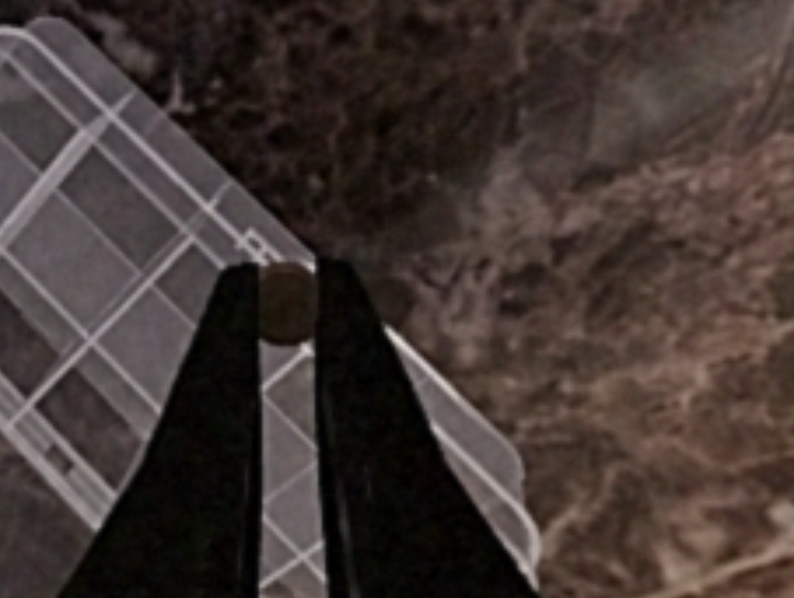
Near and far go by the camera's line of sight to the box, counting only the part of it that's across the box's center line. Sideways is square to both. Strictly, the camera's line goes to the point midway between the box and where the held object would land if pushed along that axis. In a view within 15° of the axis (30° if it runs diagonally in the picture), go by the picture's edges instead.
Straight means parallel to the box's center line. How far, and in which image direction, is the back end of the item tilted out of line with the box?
13° to the right

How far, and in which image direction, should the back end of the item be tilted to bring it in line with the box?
13° to the left

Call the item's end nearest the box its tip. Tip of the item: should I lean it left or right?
Right.

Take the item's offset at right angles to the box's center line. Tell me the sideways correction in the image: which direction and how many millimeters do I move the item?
Left, 9.4 mm

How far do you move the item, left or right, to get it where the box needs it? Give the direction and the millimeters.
9.4 mm left

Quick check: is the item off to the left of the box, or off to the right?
It's off to the right.

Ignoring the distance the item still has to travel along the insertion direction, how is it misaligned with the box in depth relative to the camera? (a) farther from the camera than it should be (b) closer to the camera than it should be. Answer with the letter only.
b

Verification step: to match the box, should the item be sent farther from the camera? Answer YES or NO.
YES

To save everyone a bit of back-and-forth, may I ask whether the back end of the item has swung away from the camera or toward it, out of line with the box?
Toward

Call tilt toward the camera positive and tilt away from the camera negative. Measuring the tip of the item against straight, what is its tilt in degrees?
-8°

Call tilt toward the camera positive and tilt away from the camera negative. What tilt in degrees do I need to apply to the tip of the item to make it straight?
+8°
